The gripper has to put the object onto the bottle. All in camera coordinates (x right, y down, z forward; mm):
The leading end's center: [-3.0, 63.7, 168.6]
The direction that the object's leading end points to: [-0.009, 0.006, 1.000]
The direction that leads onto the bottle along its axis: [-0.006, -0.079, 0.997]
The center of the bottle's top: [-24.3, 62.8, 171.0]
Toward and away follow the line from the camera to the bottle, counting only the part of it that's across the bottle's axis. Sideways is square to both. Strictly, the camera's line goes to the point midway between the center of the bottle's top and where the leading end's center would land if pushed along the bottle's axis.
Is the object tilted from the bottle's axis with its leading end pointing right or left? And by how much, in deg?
Right, 0.6 degrees

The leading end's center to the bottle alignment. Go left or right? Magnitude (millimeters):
Left, 21.1 mm

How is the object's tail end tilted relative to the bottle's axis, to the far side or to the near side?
Near side
